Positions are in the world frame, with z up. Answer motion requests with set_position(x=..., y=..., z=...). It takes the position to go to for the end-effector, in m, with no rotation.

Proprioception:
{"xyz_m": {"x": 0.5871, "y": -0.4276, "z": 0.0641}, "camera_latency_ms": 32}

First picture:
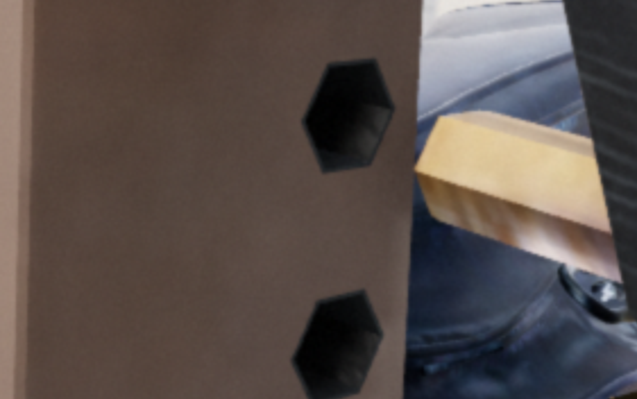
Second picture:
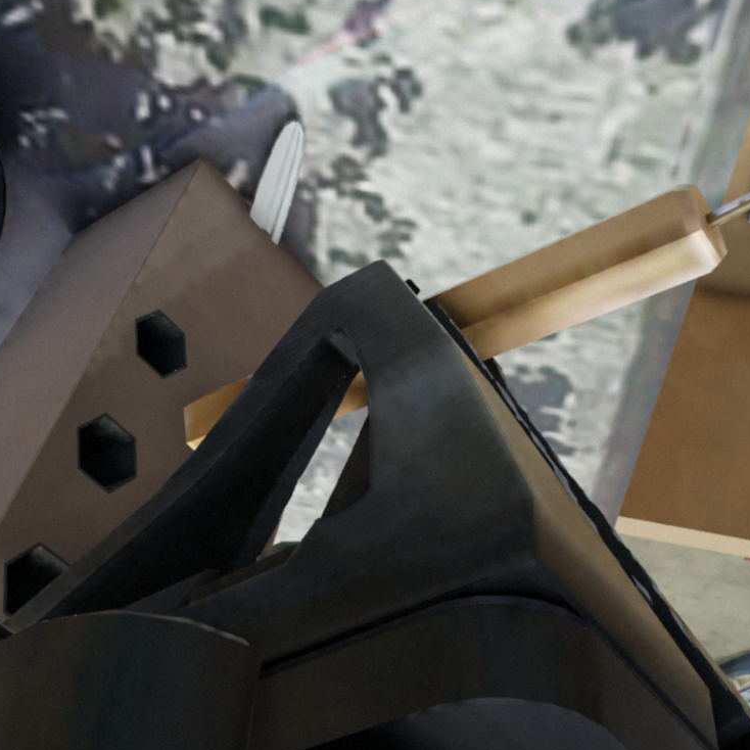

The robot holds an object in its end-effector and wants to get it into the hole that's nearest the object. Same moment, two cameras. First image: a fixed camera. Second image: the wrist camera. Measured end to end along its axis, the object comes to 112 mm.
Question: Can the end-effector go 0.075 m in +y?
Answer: set_position(x=0.5871, y=-0.3526, z=0.0641)
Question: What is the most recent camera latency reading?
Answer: 32 ms
